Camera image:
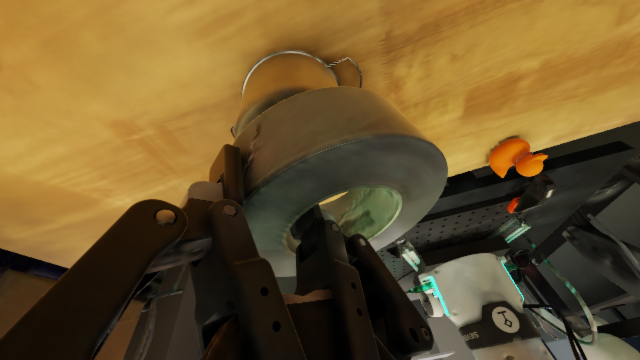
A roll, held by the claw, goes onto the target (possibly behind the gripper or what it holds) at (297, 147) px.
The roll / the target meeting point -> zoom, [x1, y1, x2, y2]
[150, 0, 460, 310]
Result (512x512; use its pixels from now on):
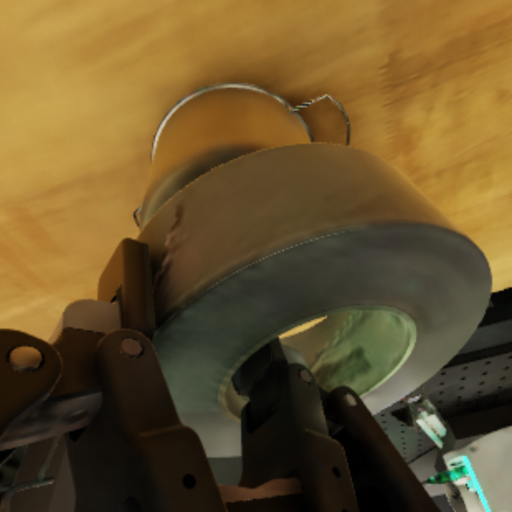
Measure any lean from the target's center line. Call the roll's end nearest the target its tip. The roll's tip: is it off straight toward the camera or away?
Toward, by 2.6°.
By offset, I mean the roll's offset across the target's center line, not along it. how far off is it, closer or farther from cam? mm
farther, 18.2 mm
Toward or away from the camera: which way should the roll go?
Toward the camera
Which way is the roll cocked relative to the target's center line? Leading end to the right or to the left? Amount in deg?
Left, 9.6 deg
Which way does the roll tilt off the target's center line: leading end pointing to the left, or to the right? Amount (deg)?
Left, 9.6 deg
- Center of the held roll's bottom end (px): [284, 291]
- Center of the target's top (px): [243, 243]
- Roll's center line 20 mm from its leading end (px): [298, 323]
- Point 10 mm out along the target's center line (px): [244, 257]
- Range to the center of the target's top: 16.8 cm
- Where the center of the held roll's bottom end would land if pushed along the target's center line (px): [280, 268]
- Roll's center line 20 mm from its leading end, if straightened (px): [290, 324]
